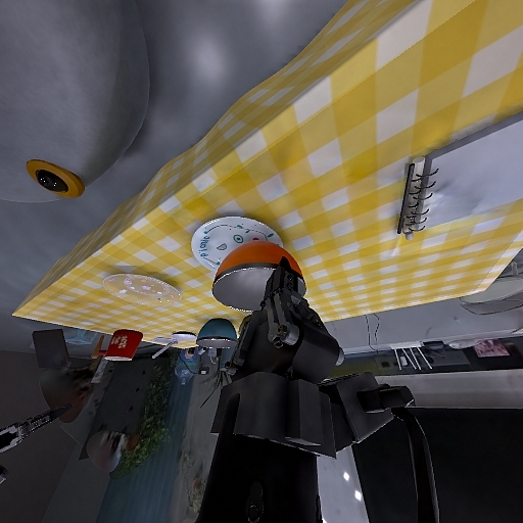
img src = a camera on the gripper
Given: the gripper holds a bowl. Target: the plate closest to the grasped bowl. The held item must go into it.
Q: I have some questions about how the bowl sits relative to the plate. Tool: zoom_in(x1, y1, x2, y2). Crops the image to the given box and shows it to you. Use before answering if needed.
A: zoom_in(140, 150, 370, 380)
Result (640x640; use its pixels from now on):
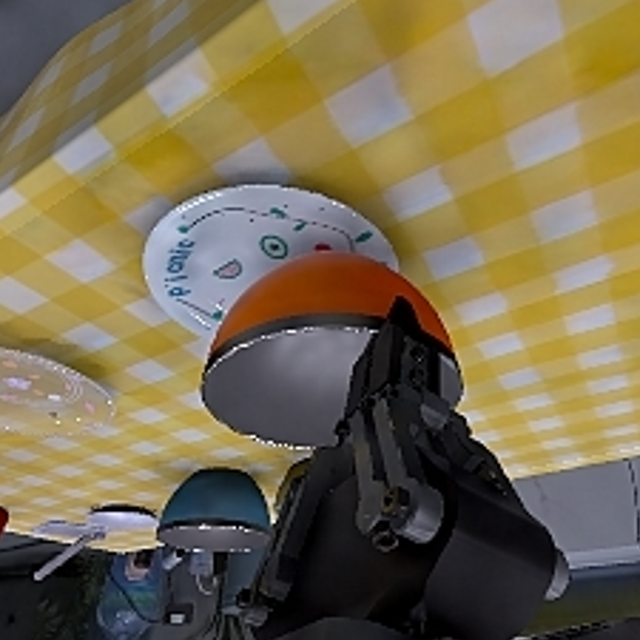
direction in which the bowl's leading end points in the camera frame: [-0.02, -0.79, 0.61]
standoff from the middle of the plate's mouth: 3.3 mm
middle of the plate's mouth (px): (274, 288)
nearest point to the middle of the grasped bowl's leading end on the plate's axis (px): (274, 292)
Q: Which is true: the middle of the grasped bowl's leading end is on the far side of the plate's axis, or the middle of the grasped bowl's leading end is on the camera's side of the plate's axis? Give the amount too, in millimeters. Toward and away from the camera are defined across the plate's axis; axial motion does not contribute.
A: Unclear from this view: somewhere between 10.0 mm to the camera's side and 1.0 mm to the far side. I'd look again from closer, or from another side.
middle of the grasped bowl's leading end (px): (331, 291)
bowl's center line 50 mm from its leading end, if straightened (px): (331, 368)
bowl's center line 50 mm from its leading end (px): (332, 368)
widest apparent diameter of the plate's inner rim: 228 px
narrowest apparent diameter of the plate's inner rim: 147 px
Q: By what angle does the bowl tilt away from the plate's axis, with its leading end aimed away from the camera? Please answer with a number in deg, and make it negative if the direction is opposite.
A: 0
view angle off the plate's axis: 50 degrees
